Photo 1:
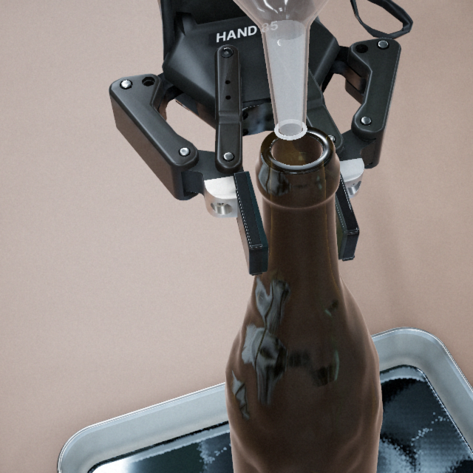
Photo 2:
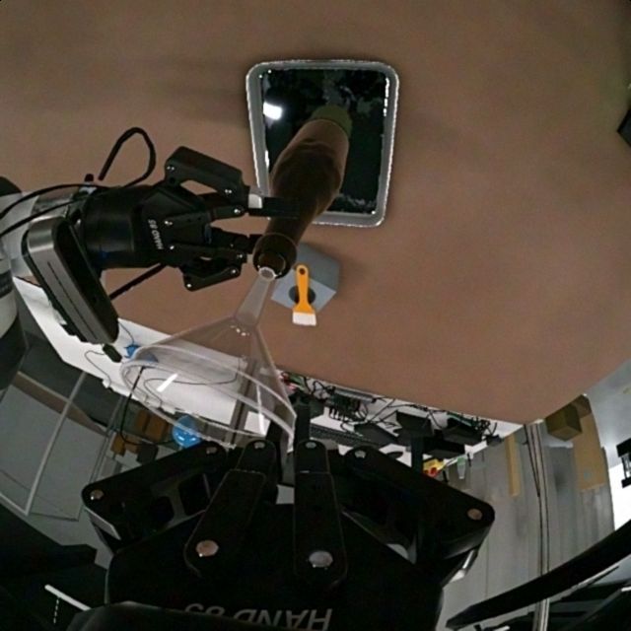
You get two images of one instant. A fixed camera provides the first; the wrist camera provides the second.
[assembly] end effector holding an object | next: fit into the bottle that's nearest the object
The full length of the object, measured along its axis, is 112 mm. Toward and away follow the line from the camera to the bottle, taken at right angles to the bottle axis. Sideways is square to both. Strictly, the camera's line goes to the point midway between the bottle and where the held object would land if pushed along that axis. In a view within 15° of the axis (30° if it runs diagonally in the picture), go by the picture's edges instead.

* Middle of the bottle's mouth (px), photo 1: (296, 147)
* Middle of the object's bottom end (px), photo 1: (290, 131)
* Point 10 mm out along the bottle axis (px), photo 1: (296, 127)
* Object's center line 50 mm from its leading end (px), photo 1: (284, 10)
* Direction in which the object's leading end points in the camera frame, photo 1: [0.08, 0.75, 0.66]
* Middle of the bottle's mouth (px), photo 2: (271, 264)
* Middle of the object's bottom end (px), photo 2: (267, 273)
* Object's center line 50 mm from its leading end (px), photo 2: (242, 327)
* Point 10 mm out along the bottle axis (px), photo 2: (267, 273)
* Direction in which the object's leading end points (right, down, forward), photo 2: [0.21, -0.74, 0.64]
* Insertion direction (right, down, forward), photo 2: [0.14, -0.74, 0.65]
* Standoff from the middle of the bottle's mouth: 7.9 mm
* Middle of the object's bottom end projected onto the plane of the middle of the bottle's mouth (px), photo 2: (270, 266)
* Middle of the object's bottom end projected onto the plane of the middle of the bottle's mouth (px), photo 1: (291, 147)
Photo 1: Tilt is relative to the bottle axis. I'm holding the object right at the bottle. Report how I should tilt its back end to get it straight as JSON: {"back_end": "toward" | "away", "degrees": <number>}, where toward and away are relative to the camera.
{"back_end": "toward", "degrees": 4}
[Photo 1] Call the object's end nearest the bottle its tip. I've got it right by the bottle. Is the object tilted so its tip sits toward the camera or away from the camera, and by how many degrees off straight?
Tip toward the camera, 4°
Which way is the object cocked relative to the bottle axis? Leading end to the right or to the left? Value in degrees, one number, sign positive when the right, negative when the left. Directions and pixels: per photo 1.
1
